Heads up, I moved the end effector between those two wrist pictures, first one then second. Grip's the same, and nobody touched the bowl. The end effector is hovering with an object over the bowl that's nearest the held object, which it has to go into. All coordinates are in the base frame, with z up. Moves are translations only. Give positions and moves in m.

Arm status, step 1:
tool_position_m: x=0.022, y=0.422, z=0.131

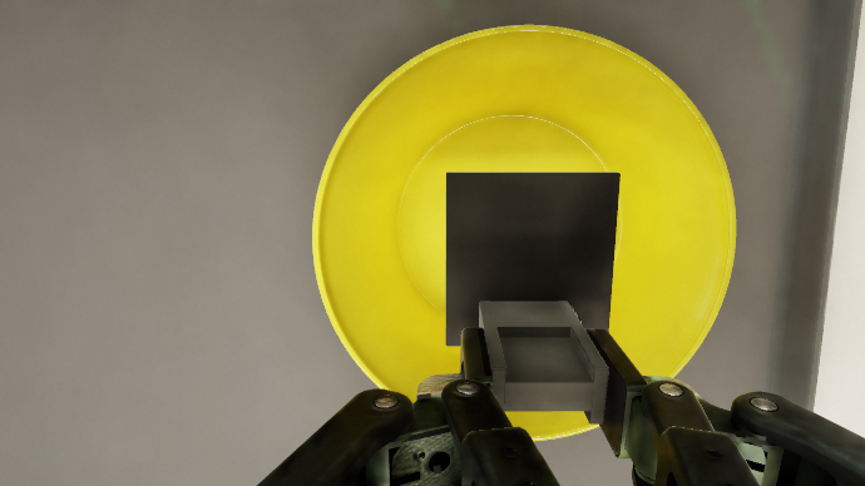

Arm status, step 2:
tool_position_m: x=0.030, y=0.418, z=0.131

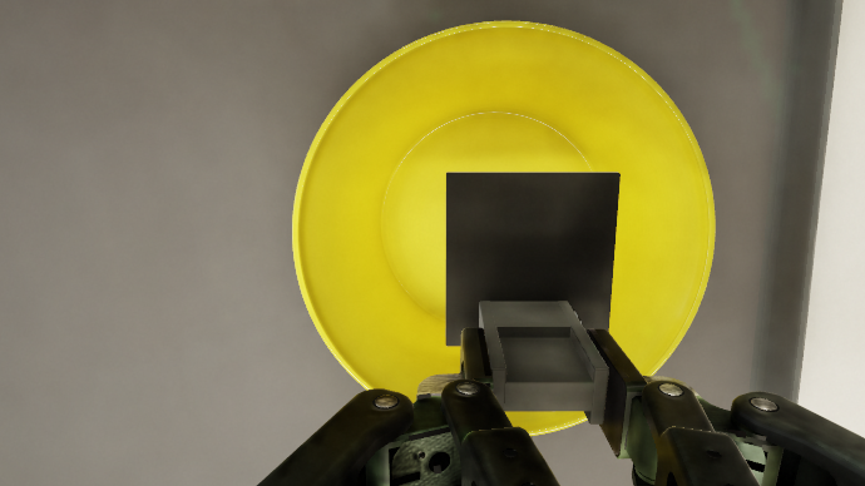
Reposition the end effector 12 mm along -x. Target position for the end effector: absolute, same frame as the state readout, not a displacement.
x=0.018, y=0.418, z=0.131
